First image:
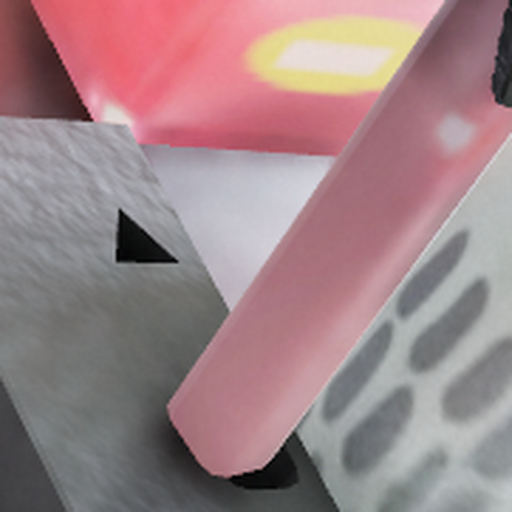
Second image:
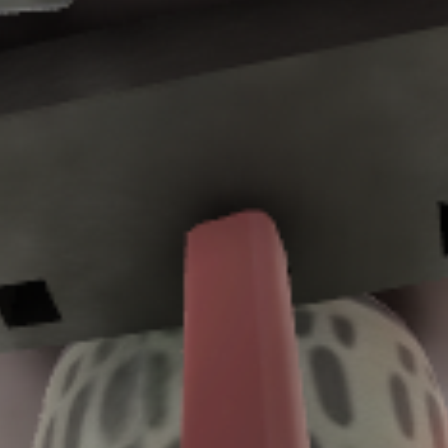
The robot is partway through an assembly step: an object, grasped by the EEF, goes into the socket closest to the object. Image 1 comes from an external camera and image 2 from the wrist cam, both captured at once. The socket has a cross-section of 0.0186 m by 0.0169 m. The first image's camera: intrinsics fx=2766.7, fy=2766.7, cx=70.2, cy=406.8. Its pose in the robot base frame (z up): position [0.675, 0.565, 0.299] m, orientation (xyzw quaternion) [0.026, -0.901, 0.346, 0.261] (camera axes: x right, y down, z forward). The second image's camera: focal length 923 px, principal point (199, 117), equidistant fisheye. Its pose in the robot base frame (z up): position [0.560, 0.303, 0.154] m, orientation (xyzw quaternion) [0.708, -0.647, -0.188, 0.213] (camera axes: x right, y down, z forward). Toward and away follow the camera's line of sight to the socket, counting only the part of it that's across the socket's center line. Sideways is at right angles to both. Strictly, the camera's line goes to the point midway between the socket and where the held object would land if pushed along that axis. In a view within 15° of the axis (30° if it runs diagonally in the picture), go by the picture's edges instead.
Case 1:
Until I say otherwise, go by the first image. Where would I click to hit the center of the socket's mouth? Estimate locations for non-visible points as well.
(245, 443)

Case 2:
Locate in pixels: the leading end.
(218, 432)

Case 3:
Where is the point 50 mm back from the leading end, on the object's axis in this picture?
(362, 231)

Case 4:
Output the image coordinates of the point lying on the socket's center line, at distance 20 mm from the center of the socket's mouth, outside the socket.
(311, 368)

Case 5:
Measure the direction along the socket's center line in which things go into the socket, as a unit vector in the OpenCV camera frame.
[-0.49, 0.61, 0.62]

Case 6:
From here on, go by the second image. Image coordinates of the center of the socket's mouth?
(239, 269)

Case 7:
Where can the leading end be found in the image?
(235, 249)

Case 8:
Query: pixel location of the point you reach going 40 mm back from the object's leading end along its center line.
(243, 402)

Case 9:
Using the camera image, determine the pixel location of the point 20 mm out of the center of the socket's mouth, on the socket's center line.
(243, 346)

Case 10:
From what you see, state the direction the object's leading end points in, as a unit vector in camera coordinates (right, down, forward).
[0.00, -0.45, 0.89]

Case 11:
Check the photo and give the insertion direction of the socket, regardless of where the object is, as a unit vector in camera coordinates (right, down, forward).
[-0.01, -0.55, 0.84]

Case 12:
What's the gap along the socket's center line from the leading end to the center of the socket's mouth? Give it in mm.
2.3 mm

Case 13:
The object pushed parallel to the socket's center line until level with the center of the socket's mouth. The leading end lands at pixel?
(235, 241)

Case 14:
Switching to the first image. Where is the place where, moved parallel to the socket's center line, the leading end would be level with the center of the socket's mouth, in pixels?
(211, 441)

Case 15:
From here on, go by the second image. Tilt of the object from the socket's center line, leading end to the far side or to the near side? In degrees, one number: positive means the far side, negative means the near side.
6

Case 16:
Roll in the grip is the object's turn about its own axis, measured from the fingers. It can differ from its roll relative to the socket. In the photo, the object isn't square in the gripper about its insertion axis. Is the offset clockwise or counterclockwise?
Counterclockwise

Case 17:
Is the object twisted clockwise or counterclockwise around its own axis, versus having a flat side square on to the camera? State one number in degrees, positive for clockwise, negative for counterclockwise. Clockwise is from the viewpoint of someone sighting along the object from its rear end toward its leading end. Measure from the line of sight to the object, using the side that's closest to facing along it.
-16

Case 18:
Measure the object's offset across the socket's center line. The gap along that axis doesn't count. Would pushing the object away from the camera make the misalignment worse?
No

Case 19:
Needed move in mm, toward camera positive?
-7.1 mm

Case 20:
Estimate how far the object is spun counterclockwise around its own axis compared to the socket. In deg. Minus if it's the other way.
6

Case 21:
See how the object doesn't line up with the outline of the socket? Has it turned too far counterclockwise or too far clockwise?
counterclockwise
